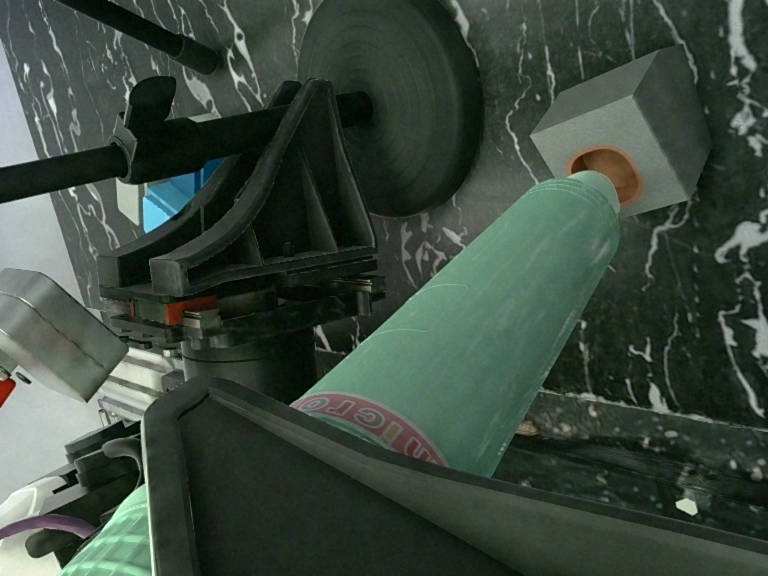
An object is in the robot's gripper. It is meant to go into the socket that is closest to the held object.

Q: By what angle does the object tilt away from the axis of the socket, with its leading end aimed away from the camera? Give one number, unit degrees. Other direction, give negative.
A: 18
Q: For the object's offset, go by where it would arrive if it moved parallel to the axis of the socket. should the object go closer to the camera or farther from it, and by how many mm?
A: farther from the camera, 1.8 mm
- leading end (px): [592, 195]
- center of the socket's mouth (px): [604, 178]
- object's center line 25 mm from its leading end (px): [574, 218]
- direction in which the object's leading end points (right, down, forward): [0.44, -0.38, 0.81]
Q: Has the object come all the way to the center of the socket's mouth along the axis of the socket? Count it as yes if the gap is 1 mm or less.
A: no
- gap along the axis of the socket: 13.6 mm
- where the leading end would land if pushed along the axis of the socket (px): [604, 173]
